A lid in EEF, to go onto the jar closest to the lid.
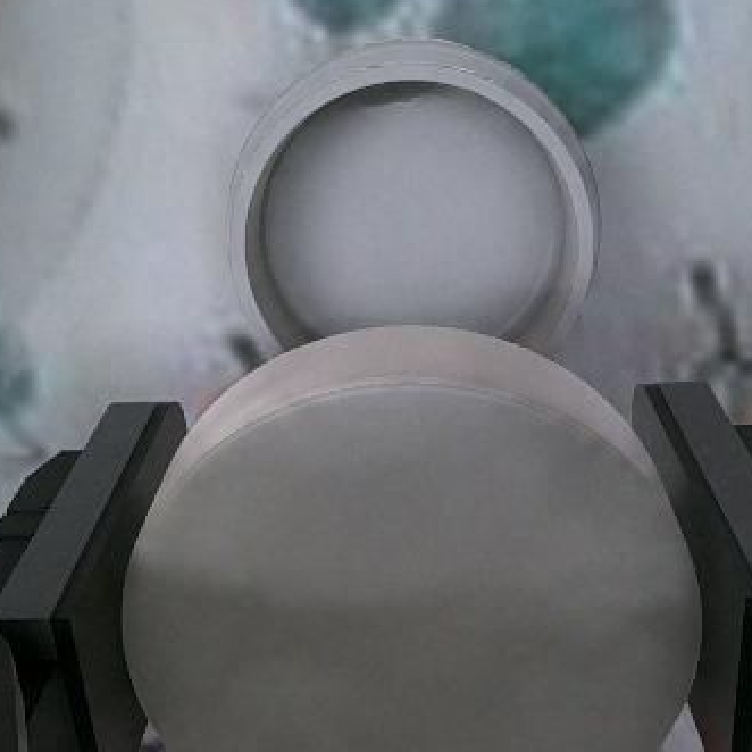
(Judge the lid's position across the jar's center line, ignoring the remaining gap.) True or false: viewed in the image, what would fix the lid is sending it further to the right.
False
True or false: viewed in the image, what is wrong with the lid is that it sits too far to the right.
True
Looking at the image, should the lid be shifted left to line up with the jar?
Yes
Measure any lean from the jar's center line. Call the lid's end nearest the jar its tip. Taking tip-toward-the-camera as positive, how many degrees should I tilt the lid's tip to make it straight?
-7 degrees
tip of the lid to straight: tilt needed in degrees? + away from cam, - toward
+7°
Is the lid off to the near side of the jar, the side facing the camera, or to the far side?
far
